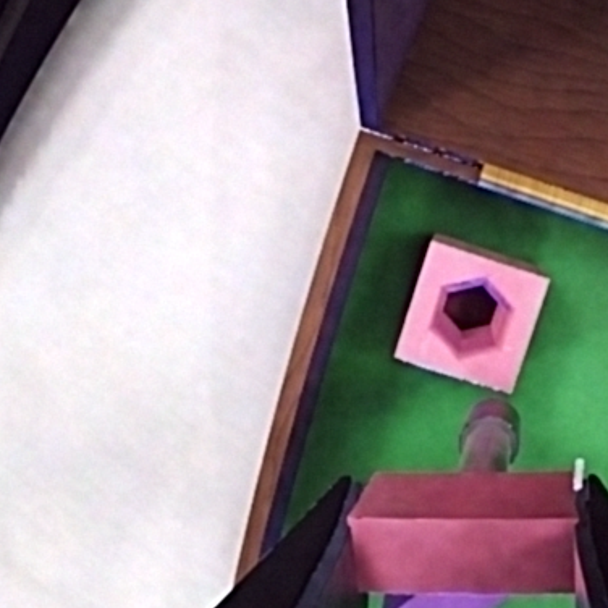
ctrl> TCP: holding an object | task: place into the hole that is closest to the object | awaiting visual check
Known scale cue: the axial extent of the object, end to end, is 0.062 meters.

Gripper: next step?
Tilt the object's rear end 6° right, pivoting on its leading end. Move the object 4 mm left and 21 mm up in the image. Then guide it straight in.
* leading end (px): (493, 424)
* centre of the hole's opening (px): (471, 319)
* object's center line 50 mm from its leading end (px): (471, 522)
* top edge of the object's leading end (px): (493, 397)
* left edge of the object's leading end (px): (465, 423)
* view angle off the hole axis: 10°
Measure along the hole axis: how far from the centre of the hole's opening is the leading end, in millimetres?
Hard to tell from nearly end-on: probably 3 to 20 mm. A side view would help.
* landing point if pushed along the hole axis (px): (492, 413)
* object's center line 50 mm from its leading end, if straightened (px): (508, 527)
